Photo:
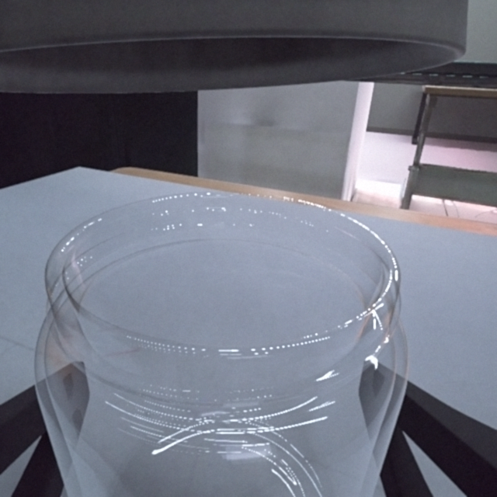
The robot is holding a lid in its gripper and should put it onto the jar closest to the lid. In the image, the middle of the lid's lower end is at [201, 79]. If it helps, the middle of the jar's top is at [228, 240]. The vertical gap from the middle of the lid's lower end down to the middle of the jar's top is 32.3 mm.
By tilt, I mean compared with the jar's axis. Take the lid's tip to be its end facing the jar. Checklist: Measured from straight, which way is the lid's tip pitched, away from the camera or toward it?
The tip is pitched 5.8° toward the camera.
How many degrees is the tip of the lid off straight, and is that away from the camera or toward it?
5.8°, toward the camera
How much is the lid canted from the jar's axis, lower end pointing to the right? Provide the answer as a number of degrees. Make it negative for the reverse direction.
4.3
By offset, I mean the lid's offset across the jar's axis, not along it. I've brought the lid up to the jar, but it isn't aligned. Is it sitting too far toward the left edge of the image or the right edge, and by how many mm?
The left edge, 5 mm
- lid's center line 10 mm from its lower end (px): [195, 15]
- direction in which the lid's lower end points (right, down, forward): [0.05, 0.93, 0.35]
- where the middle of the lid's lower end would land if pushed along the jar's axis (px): [203, 239]
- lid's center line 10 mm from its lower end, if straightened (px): [200, 14]
